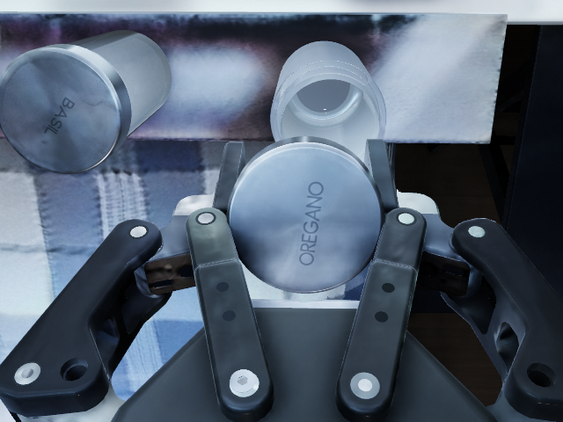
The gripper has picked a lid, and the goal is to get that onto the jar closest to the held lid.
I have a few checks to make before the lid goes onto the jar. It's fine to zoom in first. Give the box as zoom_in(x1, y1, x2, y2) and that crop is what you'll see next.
zoom_in(170, 40, 460, 330)
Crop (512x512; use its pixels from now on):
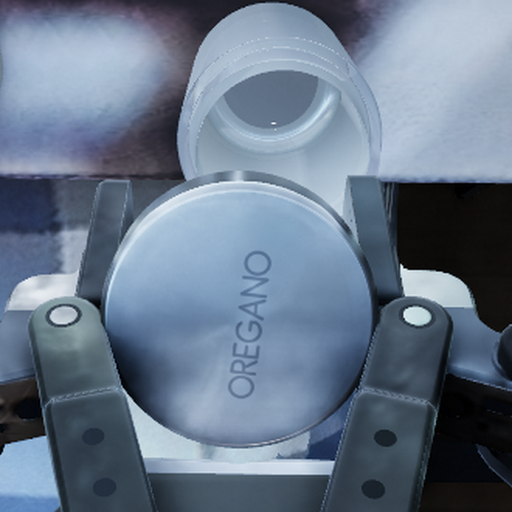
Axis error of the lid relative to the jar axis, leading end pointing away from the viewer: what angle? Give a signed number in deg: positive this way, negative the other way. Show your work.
Leading end at [238, 298]
10 mm back along its center line: [239, 315]
If it were straight, that would be at [238, 321]
The difference has a component of 5.9 px toward the viewer
At about 5.68 px/mm, that's 5.9 / 5.68 = 1.0 mm
Its back end leans asin(1.0 / 10) = 6° that way, so its leading end points away from the viewer
Answer: 6
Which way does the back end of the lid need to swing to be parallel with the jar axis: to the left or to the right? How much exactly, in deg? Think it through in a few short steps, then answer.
Leading end at [238, 298]
10 mm back along its center line: [239, 315]
If it were straight, that would be at [238, 321]
The difference has a component of 0.6 px to the right
At about 6.16 px/mm, that's 0.6 / 6.16 = 0.1 mm
Its back end leans asin(0.1 / 10) = 1° that way, so its leading end points to the left
Answer: left, 1°
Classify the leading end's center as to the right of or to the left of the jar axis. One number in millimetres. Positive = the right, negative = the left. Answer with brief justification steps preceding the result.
Leading end at [238, 298], jar at [282, 157]
Gap along the axis ≈ 33.9 mm
Pushed straight on, it lands at [238, 236]
Its miss has a component of 49.7 px to the left
Scale that way ≈ 5.03 px/mm
Offset = 49.7 / 5.03 = 9.9 mm
Answer: -9.9
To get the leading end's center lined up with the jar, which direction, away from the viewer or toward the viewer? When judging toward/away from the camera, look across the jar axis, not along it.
toward
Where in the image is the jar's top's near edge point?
[275, 57]
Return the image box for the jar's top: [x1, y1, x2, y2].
[183, 57, 381, 250]
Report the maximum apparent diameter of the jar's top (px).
198 px
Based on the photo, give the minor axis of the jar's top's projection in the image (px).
189 px
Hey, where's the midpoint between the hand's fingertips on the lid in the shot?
[238, 208]
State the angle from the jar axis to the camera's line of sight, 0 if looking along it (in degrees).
14°
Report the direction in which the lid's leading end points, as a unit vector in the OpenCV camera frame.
[0.03, -0.28, 0.96]
